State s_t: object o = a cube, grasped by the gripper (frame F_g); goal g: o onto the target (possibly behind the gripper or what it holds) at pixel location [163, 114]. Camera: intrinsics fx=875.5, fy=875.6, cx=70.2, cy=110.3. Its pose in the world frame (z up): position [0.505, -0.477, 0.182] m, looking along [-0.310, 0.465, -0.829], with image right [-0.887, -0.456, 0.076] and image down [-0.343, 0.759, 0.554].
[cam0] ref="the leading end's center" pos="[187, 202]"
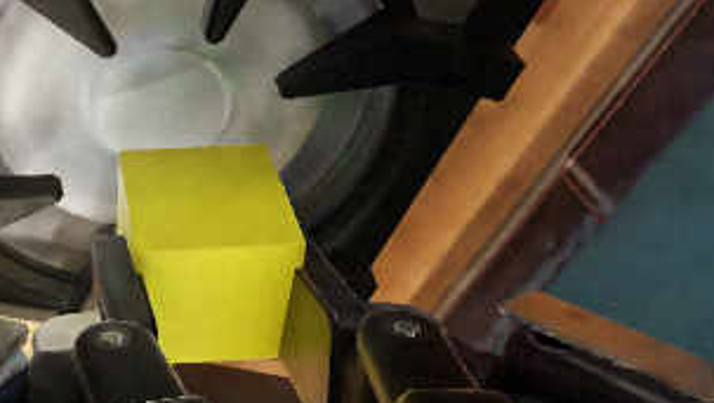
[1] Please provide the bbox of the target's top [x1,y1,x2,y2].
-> [98, 57, 229, 166]
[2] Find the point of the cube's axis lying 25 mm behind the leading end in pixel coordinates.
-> [211, 291]
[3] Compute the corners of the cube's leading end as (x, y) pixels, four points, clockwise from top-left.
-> [118, 148], [266, 141], [250, 250], [115, 257]
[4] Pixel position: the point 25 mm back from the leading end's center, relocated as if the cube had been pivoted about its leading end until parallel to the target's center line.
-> [213, 290]
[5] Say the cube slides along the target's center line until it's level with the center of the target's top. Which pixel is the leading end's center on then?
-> [169, 139]
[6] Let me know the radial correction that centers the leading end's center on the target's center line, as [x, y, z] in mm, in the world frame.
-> [4.7, -5.4, 0.0]
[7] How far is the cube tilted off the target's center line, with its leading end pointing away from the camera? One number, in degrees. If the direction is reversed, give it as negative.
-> -1
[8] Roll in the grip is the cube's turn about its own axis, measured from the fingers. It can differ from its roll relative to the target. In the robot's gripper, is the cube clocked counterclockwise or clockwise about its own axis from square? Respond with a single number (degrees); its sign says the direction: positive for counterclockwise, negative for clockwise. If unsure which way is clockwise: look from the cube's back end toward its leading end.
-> 1
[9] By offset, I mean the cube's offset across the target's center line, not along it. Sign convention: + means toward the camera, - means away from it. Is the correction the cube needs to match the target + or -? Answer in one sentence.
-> The correction is +.
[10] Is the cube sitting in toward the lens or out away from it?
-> out
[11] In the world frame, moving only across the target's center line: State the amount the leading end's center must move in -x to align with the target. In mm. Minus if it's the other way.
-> -4.7
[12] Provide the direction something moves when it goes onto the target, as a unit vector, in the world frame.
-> [0.00, 0.00, -1.00]
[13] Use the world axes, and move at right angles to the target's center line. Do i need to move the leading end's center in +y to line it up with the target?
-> No
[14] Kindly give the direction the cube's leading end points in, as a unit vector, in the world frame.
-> [-0.01, -0.02, -1.00]
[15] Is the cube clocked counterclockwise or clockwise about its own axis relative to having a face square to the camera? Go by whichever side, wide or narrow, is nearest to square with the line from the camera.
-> Clockwise
